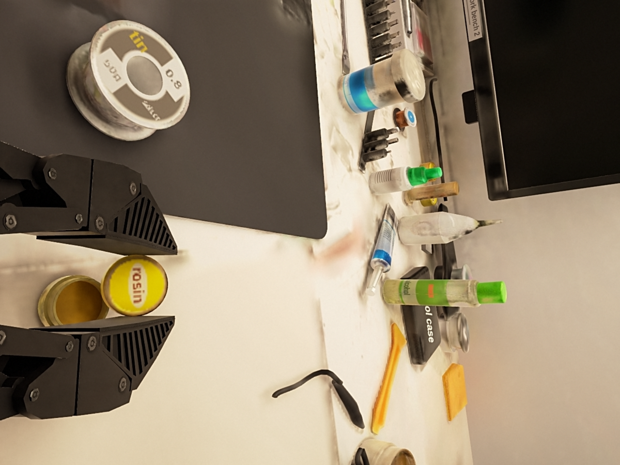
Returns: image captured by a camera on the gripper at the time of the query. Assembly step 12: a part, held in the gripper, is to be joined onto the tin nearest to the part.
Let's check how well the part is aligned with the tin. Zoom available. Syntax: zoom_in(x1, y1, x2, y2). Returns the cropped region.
zoom_in(60, 200, 230, 370)
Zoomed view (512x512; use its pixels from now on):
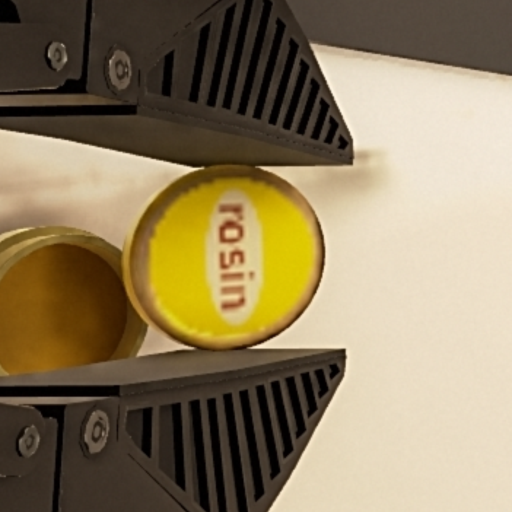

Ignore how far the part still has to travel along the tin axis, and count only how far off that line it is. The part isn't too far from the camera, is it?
Yes, it is.

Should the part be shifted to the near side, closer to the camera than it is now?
Yes

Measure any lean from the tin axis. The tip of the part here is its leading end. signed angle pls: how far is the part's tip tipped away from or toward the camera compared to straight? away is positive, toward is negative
+17°

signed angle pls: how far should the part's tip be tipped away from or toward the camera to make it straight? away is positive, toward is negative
-17°
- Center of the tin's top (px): [69, 316]
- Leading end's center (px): [221, 257]
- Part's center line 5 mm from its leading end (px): [229, 256]
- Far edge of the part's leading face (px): [314, 256]
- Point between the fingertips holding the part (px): [268, 256]
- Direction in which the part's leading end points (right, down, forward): [-0.58, 0.12, 0.81]
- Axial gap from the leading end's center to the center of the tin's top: 17.8 mm
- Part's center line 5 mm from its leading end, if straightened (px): [237, 256]
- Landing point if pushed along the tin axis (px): [167, 260]
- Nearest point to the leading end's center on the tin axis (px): [121, 316]
